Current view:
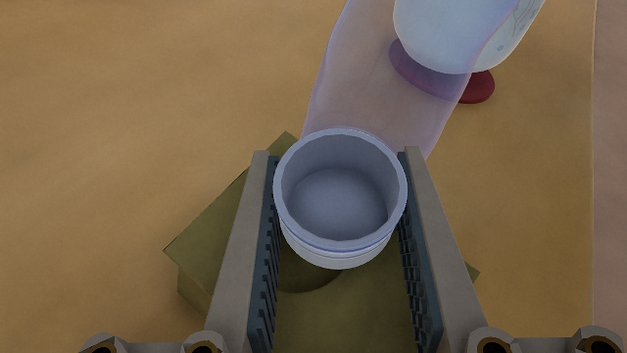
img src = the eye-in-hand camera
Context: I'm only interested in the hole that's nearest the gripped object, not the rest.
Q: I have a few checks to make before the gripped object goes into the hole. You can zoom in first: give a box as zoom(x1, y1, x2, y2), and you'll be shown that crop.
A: zoom(170, 63, 460, 353)
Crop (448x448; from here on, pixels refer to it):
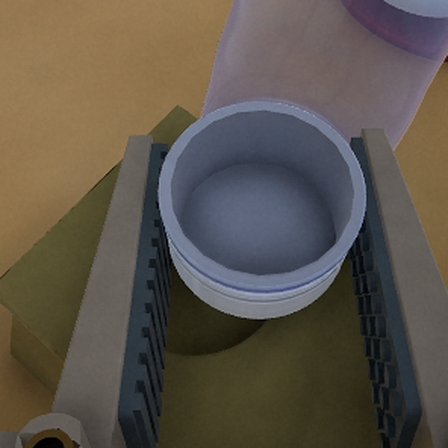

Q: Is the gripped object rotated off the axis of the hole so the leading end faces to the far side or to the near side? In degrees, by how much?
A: 0°

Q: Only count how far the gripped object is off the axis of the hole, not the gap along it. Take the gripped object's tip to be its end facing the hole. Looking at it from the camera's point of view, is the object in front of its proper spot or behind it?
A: behind

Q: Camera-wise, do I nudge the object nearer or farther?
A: nearer

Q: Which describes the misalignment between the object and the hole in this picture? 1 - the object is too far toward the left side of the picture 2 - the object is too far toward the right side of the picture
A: 2

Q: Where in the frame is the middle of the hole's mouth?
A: [194, 264]

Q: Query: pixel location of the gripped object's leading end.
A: [256, 235]

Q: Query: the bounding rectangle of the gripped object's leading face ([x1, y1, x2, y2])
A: [170, 160, 342, 320]

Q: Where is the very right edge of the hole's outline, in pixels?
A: [284, 267]

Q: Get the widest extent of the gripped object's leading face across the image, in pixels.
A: 173

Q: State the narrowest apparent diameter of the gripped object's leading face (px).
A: 160

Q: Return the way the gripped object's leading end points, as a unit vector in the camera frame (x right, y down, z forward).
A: [0.00, 0.46, 0.89]

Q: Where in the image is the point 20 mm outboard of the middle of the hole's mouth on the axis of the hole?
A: [191, 227]

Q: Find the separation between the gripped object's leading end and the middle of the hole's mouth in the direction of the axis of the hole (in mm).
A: 12.7

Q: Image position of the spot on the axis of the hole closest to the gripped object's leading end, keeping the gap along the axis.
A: [193, 242]

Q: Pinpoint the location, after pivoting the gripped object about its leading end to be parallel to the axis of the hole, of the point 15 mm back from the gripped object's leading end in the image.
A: [261, 203]

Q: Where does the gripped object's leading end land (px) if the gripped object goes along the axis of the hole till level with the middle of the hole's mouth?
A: [253, 258]
